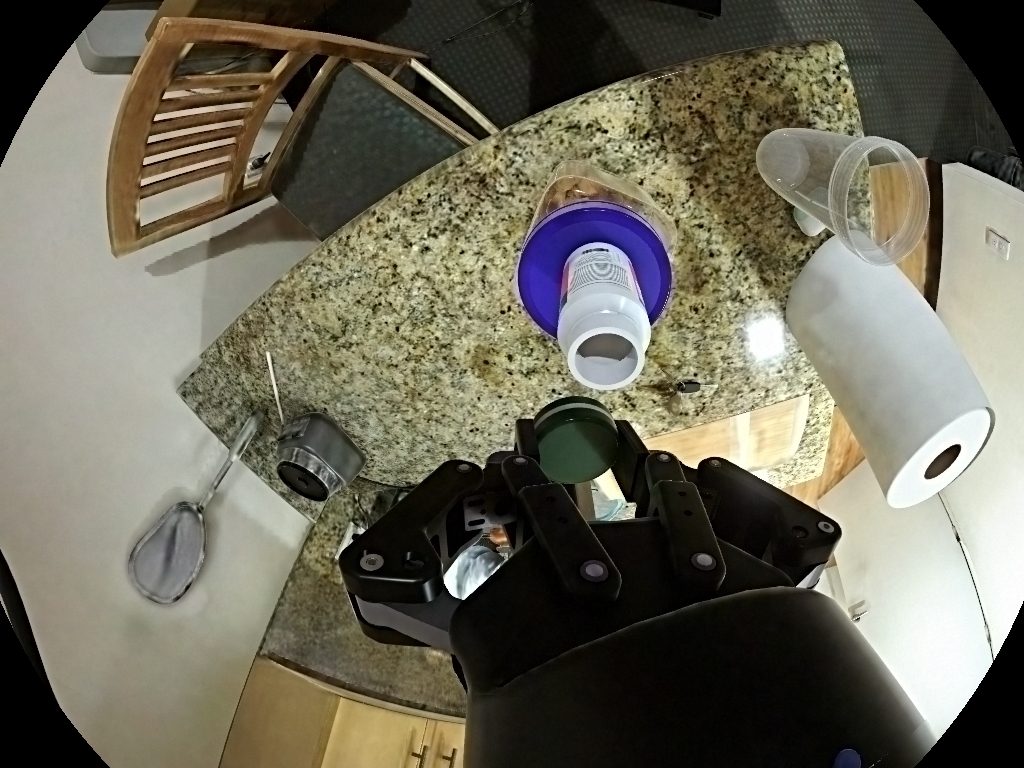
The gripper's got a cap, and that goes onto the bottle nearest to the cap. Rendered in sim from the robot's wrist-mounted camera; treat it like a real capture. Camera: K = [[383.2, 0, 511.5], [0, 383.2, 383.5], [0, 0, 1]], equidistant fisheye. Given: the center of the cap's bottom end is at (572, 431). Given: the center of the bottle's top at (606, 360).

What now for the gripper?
Swing the cap's tail end 10° to the left and 7° away from the viewer, pivoting on its leading end. Shift the cap 15.9 mm to the right and 15.1 mm toward the viewer. Then guide it straight on.
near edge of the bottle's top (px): (606, 326)
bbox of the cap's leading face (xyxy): [529, 396, 614, 462]
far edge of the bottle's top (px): (605, 390)
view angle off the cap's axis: 40°
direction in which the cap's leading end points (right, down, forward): [0.00, -0.53, 0.85]
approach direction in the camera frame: [0.15, -0.64, 0.75]
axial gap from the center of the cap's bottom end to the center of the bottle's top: 32.7 mm
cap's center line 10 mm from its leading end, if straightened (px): (571, 448)
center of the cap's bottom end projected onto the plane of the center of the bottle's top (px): (574, 384)
